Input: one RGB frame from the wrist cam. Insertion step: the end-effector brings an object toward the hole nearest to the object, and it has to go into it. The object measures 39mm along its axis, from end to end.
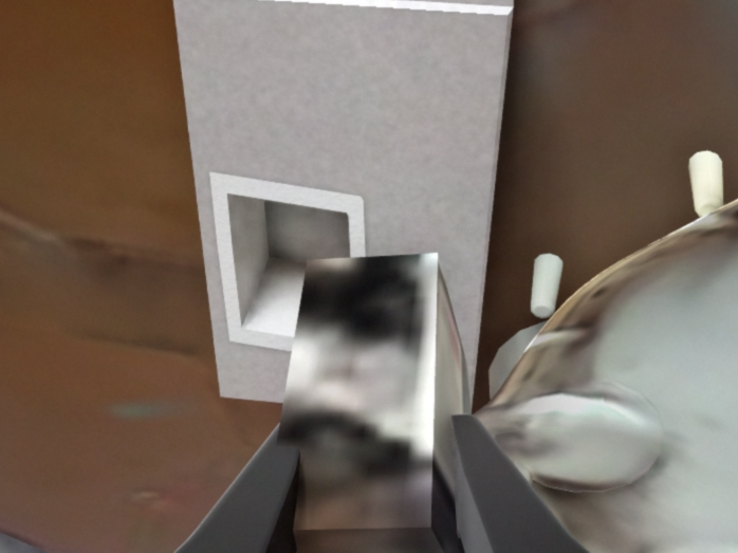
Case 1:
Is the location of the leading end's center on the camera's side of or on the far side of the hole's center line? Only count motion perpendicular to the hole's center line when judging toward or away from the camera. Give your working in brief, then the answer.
Leading end at [393, 319], hole at [292, 273]
Gap along the axis ≈ 28.9 mm
Pushed straight in, it lands at [412, 210]
Its miss has a component of 91.4 px towards the camera
Scale that way ≈ 4.63 px/mm
Offset = 91.4 / 4.63 = 19.7 mm
Final answer: Camera's side

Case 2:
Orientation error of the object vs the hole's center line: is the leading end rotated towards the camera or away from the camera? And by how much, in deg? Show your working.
Leading end at [393, 319]
30 mm back along its center line: [384, 512]
If it were straight, that would be at [364, 482]
The difference has a component of 28.1 px away from the camera
At about 5.57 px/mm, that's 28.1 / 5.57 = 5.0 mm
Its back end leans asin(5.0 / 30) = 10° that way, so its leading end points towards the camera
Final answer: Towards, 10°

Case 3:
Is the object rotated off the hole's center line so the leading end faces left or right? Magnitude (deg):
Left, 7°
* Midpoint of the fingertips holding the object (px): [379, 452]
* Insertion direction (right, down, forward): [0.11, -0.57, 0.81]
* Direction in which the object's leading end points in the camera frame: [0.04, -0.72, 0.69]
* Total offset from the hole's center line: 26.3 mm
